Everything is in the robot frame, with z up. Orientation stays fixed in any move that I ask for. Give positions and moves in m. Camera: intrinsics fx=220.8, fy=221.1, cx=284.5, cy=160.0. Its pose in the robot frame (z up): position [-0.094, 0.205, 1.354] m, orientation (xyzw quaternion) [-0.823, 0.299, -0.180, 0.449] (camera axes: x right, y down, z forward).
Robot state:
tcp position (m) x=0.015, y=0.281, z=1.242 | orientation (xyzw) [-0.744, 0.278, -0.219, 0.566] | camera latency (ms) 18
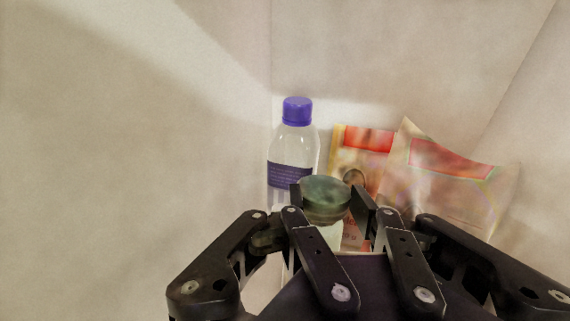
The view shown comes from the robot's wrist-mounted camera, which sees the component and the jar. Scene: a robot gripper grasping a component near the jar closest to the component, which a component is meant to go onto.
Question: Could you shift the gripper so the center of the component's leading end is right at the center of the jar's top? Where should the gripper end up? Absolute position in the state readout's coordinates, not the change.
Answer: x=0.019, y=0.284, z=1.230
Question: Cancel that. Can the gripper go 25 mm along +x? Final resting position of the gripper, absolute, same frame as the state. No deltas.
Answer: x=0.040, y=0.281, z=1.242
